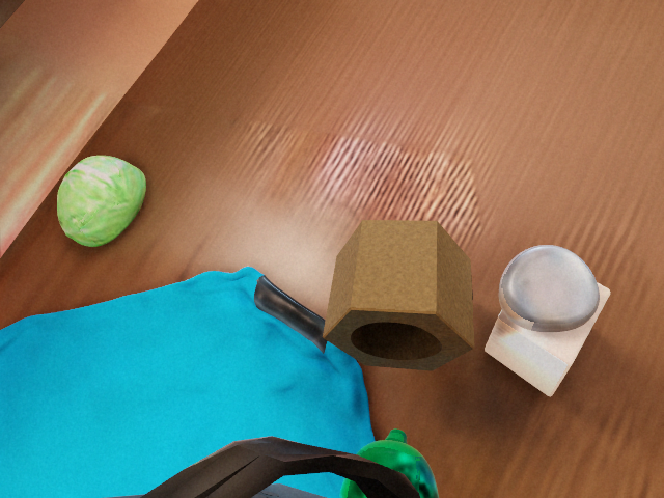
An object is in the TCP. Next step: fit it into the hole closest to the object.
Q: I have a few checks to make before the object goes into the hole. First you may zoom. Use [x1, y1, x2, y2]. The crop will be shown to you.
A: [270, 238, 530, 498]
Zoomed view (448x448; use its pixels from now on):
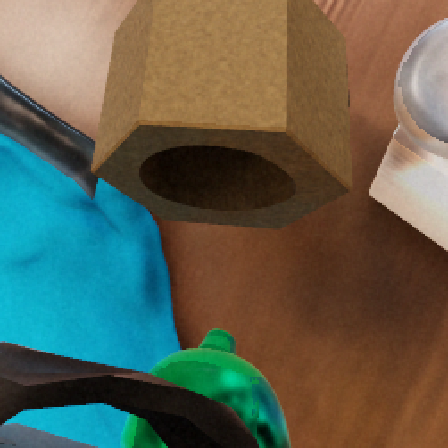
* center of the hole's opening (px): (216, 182)
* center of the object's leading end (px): (221, 330)
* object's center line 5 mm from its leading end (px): (217, 361)
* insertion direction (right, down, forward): [0.15, -0.80, 0.58]
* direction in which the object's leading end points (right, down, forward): [0.19, -0.82, 0.54]
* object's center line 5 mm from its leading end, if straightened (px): (219, 361)
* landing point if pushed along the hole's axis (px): (228, 192)

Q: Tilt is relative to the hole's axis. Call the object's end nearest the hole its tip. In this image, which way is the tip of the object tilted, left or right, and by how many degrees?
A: Right, 3 degrees

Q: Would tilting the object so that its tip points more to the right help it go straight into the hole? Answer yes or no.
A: no

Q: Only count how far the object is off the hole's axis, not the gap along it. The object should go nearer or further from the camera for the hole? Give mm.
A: Nearer, 4.3 mm.

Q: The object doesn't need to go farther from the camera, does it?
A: No, it doesn't.

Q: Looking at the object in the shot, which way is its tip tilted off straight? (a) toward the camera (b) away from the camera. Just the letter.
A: a

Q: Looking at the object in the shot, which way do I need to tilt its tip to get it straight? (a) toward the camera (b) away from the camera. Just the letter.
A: b

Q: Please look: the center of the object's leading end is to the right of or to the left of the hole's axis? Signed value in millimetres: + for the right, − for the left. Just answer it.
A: +2.5
